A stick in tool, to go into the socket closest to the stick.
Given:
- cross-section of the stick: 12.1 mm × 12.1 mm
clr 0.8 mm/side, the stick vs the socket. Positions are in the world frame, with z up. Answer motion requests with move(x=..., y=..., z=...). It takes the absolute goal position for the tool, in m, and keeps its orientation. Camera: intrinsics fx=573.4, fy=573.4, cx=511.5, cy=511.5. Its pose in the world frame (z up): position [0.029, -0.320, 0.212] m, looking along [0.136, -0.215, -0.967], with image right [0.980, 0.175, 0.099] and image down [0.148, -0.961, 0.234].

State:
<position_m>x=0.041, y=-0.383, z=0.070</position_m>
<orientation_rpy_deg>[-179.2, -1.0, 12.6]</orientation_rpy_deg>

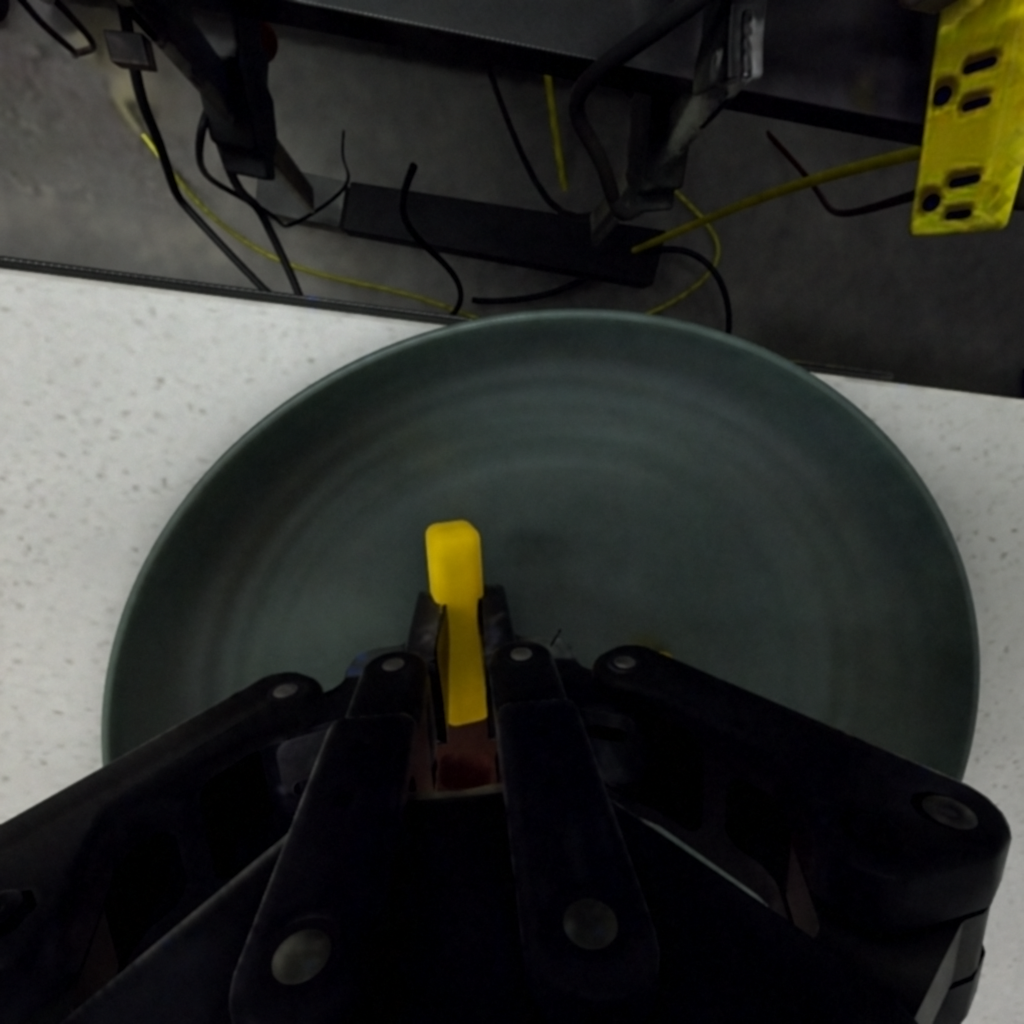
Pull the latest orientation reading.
[-179.2, -1.0, 12.6]

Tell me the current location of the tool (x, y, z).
x=0.041, y=-0.383, z=0.070
